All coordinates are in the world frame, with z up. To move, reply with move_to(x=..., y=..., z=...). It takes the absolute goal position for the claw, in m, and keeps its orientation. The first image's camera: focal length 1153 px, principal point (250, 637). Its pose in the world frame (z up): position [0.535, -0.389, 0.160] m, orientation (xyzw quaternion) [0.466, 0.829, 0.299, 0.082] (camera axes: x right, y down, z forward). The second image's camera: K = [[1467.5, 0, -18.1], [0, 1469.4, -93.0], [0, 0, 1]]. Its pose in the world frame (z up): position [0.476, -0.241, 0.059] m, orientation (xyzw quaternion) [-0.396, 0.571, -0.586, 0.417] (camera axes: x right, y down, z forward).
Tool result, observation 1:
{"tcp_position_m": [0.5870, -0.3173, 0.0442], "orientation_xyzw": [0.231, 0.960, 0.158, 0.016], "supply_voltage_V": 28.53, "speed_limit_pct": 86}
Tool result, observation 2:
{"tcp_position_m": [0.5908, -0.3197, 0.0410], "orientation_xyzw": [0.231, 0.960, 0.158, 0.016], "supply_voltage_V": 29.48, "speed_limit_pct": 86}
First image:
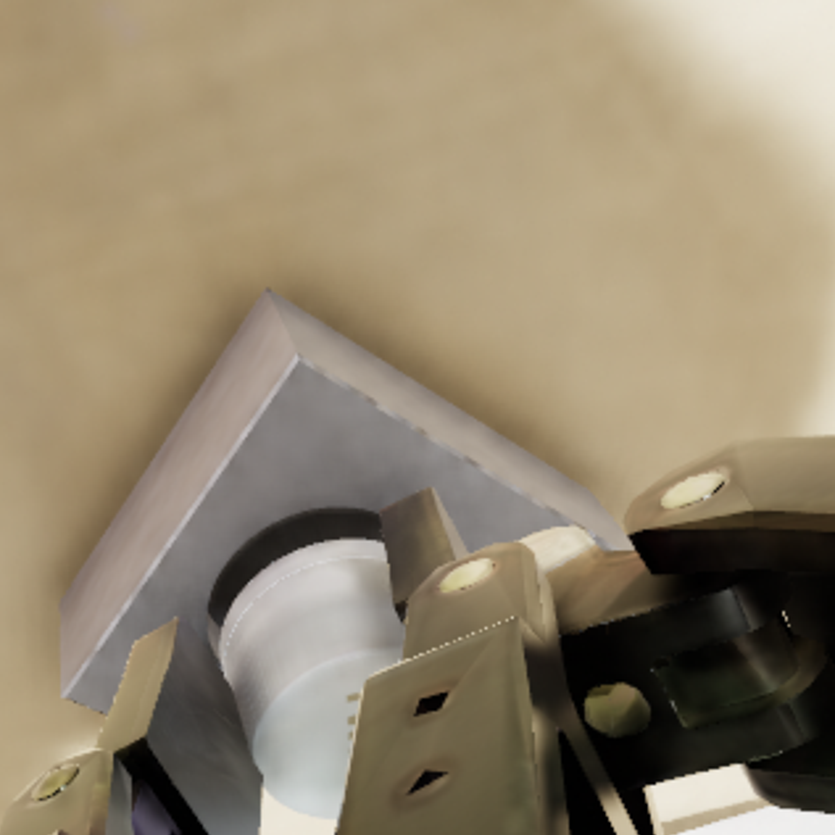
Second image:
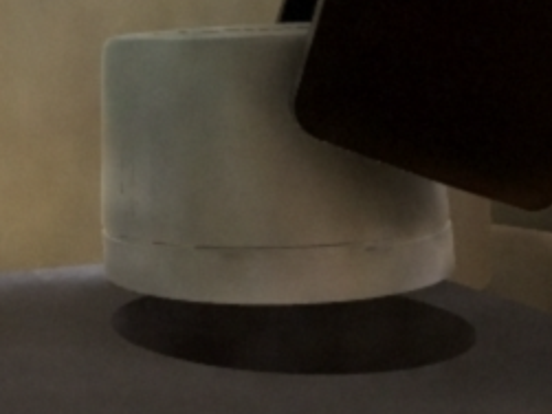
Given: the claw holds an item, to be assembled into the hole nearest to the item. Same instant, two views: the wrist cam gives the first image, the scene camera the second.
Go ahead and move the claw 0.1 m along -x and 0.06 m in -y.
move_to(x=0.4908, y=-0.3797, z=0.0410)

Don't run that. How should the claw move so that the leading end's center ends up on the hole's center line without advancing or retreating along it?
move_to(x=0.5903, y=-0.3207, z=0.0410)
